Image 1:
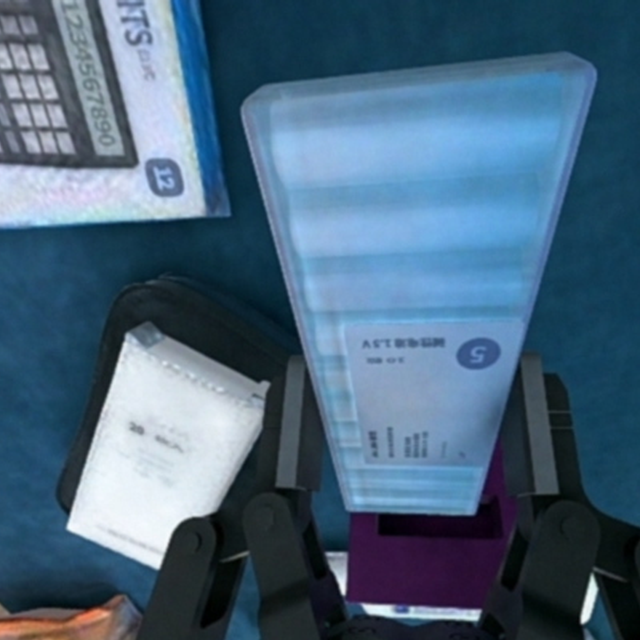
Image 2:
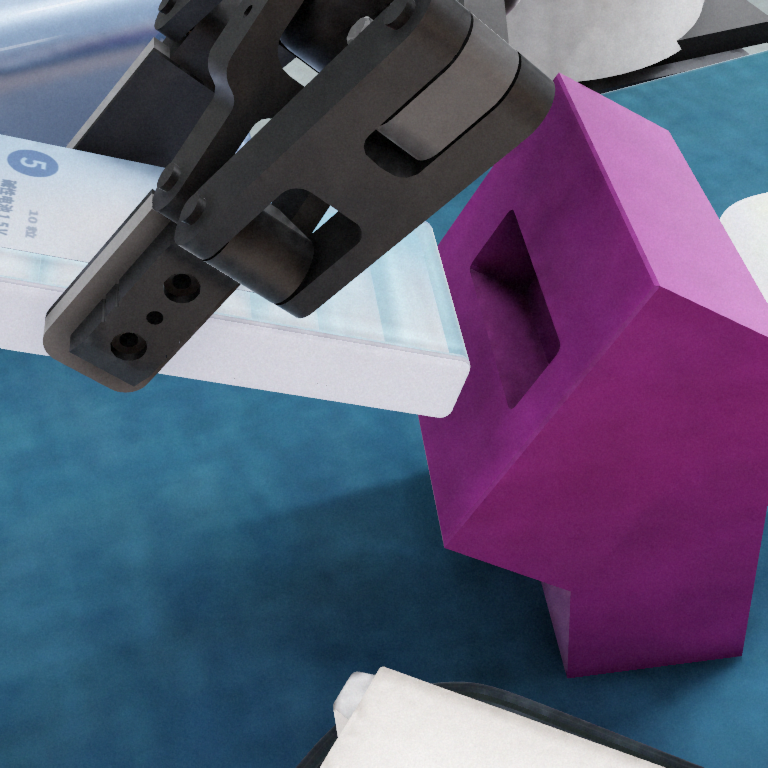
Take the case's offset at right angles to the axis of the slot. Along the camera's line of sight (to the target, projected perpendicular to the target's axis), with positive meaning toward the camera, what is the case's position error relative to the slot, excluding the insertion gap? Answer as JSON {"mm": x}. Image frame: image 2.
{"mm": 10.9}
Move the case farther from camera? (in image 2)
Yes
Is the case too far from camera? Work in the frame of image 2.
No
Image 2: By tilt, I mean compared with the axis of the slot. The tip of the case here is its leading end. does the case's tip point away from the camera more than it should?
no
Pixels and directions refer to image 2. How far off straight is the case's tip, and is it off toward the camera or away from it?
5°, toward the camera
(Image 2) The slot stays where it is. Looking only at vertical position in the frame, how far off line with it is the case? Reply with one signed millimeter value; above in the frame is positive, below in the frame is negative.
-8.9 mm
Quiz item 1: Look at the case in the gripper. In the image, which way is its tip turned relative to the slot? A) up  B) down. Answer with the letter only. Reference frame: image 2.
A
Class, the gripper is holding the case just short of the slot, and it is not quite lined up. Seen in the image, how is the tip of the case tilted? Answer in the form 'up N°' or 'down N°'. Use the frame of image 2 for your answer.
up 12°
